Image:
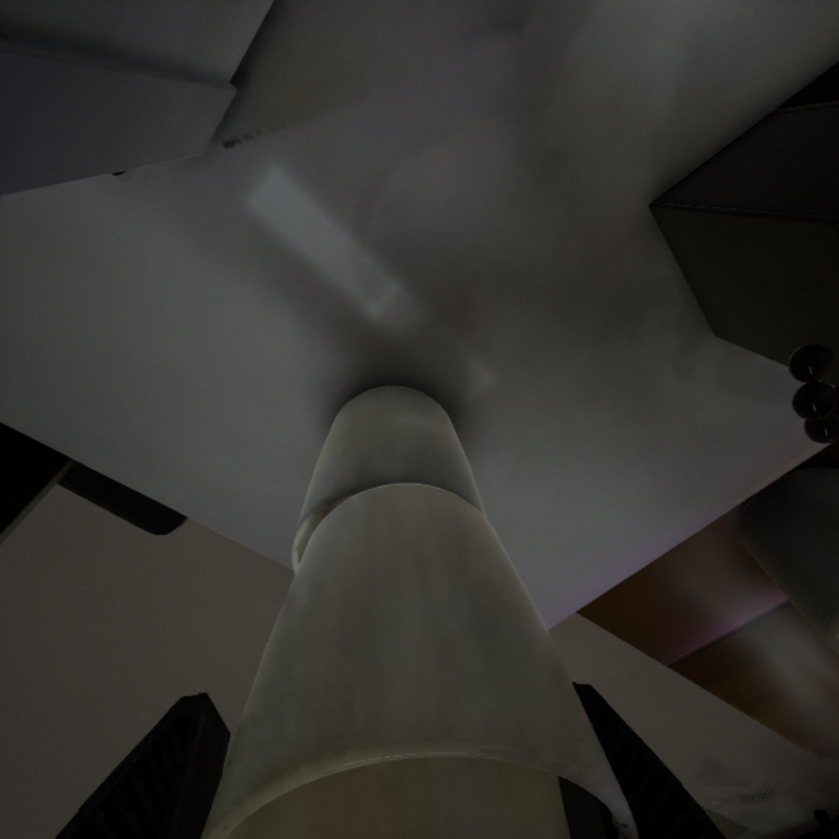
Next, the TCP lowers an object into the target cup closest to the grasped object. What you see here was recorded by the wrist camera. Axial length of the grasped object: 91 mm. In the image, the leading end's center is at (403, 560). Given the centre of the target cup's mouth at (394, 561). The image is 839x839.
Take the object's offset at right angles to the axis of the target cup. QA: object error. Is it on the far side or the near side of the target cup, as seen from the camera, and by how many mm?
Near side, 19 mm
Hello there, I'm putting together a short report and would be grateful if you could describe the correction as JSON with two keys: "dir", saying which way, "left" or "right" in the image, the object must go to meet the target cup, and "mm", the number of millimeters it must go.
{"dir": "left", "mm": 4}
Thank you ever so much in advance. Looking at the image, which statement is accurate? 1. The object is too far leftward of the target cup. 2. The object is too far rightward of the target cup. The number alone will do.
2
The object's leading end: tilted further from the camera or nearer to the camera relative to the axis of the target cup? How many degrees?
8° further
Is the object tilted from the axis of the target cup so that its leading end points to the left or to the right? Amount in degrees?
1° left
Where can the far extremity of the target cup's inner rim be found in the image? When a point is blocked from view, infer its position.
(395, 622)
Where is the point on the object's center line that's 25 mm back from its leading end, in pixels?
(406, 615)
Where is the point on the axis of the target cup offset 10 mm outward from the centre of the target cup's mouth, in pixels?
(394, 581)
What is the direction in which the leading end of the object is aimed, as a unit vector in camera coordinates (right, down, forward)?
[-0.07, -0.40, 0.91]
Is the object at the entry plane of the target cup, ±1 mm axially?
no
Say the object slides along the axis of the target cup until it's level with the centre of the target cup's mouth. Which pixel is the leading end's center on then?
(402, 526)
